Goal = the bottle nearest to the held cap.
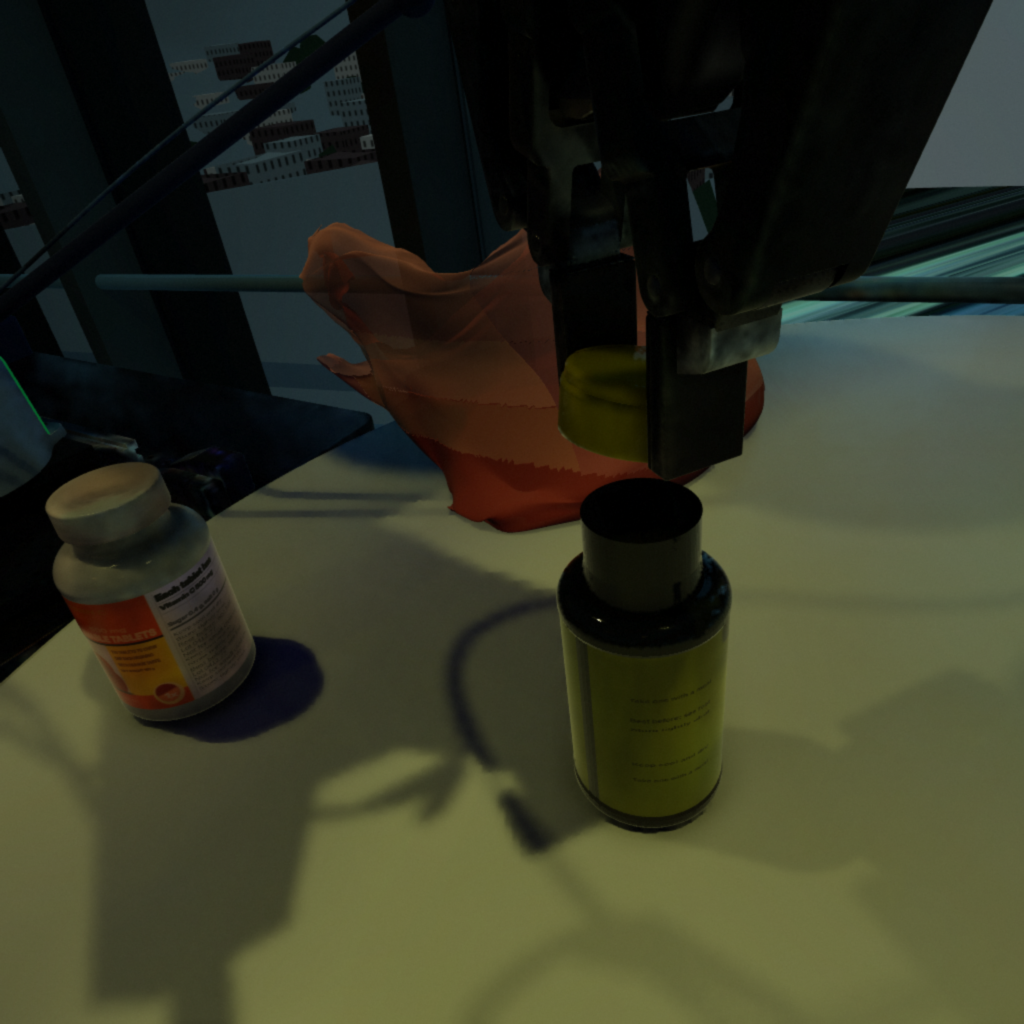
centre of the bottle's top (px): [640, 508]
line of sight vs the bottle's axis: 57 degrees
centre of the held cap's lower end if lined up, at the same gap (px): [638, 431]
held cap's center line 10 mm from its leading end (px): [641, 393]
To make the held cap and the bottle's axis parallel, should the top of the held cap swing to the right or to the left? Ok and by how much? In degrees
9 degrees left
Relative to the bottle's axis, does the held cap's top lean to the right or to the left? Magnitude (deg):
9 degrees right
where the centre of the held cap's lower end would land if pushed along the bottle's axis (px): [638, 508]
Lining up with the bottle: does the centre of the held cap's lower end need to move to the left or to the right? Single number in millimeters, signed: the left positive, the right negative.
-1
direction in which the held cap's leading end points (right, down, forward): [-0.06, 0.88, 0.46]
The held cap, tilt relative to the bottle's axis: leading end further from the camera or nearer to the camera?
nearer
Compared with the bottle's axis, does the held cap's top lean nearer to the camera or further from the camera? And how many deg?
6 degrees further
